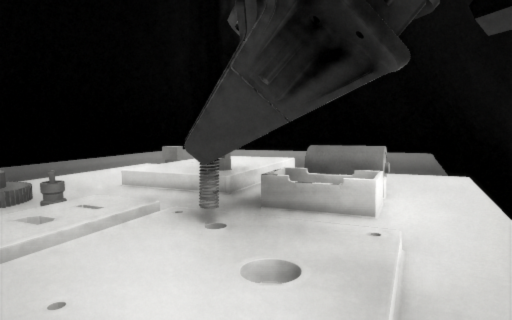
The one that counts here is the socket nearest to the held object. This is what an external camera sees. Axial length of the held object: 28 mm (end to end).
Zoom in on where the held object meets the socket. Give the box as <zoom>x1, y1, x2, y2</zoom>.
<zoom>160, 150, 260, 250</zoom>
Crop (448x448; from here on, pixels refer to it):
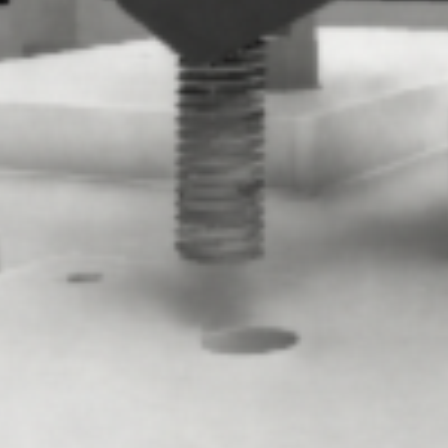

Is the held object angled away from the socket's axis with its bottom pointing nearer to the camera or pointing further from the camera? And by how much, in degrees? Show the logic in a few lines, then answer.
If it were straight, the held object would be seen about 77° from end-on
It's seen about 76° from end-on
Its tail end leans 77 - 76 = 1° nearer to the camera, so its bottom points further from the camera
Answer: further, 1°

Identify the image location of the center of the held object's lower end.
[219, 252]

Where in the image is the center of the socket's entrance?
[249, 339]

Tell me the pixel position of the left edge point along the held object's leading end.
[173, 253]

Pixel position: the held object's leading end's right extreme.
[264, 252]

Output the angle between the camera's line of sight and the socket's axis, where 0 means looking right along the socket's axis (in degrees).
74°

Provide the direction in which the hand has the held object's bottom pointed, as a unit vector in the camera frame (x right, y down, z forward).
[-0.03, 0.99, 0.12]

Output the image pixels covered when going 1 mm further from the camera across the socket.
3.1

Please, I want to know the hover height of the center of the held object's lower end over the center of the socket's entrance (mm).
8.1 mm

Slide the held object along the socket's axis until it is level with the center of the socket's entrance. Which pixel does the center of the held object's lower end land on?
[221, 339]

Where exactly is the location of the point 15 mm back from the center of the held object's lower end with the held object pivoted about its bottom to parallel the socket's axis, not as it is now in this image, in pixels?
[214, 90]
